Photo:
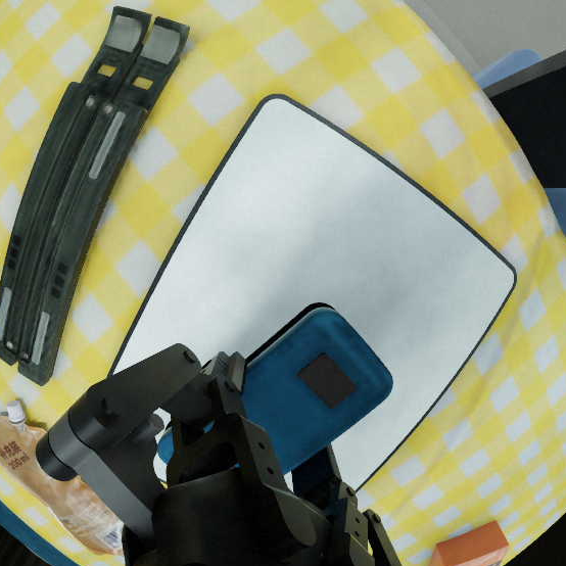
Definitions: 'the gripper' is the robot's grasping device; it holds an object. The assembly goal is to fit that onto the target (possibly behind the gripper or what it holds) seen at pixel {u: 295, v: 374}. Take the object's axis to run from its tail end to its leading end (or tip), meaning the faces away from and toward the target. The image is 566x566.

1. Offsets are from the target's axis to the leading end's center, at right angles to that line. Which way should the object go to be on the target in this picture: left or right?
right

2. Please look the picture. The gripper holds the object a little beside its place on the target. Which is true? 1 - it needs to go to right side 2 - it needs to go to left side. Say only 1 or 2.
1

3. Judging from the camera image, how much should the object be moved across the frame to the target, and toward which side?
16.5 mm toward the right

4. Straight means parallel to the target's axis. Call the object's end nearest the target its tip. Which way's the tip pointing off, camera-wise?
Away from the camera.

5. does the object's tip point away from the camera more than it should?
yes

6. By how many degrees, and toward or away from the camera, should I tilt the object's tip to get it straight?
3.7 degrees, toward the camera.

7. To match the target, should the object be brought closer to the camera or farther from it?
Farther

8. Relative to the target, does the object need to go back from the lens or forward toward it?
Back from the lens, 15.8 mm.

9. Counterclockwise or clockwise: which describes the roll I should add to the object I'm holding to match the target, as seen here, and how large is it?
Counterclockwise, 16.7°.

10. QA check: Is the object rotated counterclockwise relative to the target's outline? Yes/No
No

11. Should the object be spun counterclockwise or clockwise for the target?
Counterclockwise
